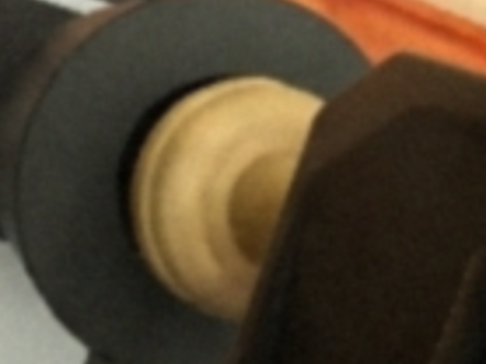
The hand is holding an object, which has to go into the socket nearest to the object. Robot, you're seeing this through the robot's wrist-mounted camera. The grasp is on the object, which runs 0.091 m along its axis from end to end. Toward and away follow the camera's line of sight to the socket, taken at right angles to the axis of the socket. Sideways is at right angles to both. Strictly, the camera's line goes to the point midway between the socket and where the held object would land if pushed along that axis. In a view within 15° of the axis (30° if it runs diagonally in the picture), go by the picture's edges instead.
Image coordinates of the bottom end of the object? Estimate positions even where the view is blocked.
[244, 196]
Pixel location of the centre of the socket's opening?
[230, 188]
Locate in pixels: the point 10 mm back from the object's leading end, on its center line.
[276, 207]
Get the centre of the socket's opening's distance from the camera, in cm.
14.3 cm
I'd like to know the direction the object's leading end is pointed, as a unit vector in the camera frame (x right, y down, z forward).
[-0.54, -0.08, 0.84]
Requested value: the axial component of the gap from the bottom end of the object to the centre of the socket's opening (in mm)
11.4 mm
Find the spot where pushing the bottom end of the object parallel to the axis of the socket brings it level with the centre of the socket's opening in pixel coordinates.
[219, 185]
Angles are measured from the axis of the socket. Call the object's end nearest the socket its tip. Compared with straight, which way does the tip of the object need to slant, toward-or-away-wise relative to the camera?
Away from the camera
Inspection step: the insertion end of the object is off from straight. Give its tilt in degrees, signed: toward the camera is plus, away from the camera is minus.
5°
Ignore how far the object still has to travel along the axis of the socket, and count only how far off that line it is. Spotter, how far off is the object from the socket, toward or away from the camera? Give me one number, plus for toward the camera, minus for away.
+1.6 mm
